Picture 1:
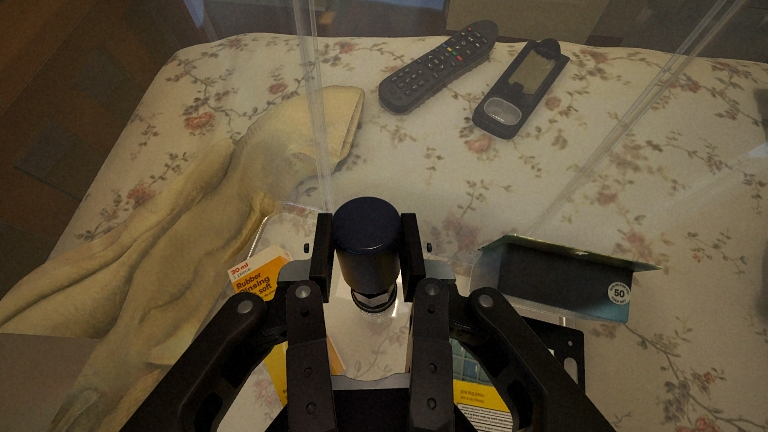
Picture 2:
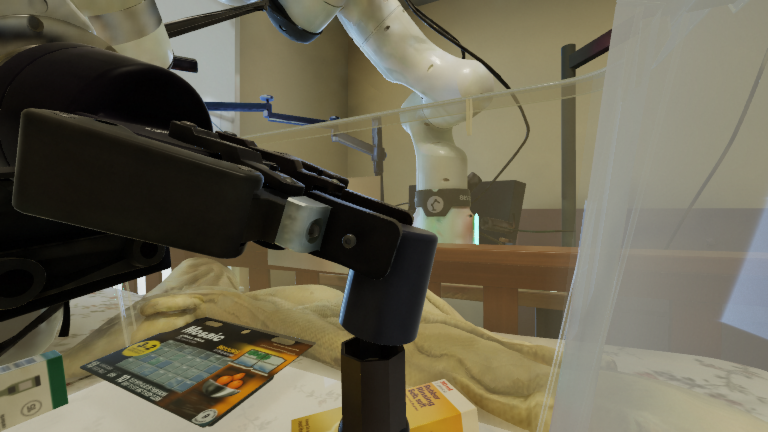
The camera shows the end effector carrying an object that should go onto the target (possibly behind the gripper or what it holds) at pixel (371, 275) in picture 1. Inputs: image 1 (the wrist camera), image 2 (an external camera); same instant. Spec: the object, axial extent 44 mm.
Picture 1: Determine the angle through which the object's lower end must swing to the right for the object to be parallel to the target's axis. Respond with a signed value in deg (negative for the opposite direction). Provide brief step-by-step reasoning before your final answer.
Lower end at x=371, y=266
30 mm back along its center line: x=367, y=237
If it were straight, that would be at x=367, y=250
The difference has a component of 0.8 px to the left
At about 1.99 px/mm, that's 0.8 / 1.99 = 0.4 mm
Its top leans asin(0.4 / 30) = 1° that way, so its lower end points to the right
Answer: -1

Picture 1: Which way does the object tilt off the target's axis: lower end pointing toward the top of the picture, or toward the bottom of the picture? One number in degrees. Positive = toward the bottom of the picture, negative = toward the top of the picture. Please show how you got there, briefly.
Lower end at x=371, y=266
30 mm back along its center line: x=367, y=237
If it were straight, that would be at x=367, y=250
The difference has a component of 13.0 px toward the top of the picture
At about 1.89 px/mm, that's 13.0 / 1.89 = 6.9 mm
Its top leans asin(6.9 / 30) = 13° that way, so its lower end points toward the bottom of the picture
Answer: 13

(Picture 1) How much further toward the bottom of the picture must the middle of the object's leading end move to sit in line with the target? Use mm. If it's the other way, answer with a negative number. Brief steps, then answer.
Lower end at x=371, y=266, target at x=371, y=275
Gap along the axis ≈ 9.6 mm
Pushed straight on, it lands at x=371, y=270
Its miss has a component of 4.8 px toward the top of the picture
Scale that way ≈ 1.62 px/mm
Offset = 4.8 / 1.62 = 3.0 mm
Answer: 3.0
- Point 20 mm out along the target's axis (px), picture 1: x=369, y=266
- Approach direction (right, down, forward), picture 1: [0.01, 0.41, 0.91]
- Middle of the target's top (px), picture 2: x=371, y=345
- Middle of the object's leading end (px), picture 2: x=377, y=324
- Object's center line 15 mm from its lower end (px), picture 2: x=385, y=291
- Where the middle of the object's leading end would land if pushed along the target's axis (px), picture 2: x=378, y=346

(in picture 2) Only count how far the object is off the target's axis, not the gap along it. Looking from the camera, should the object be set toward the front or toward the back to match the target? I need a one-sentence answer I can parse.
It should be set toward the back.

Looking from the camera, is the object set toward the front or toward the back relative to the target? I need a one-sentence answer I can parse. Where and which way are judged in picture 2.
It is set toward the front.

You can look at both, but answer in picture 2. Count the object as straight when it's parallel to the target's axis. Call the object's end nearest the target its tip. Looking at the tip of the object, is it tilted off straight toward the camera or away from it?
Away

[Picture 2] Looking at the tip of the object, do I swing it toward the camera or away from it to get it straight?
Toward
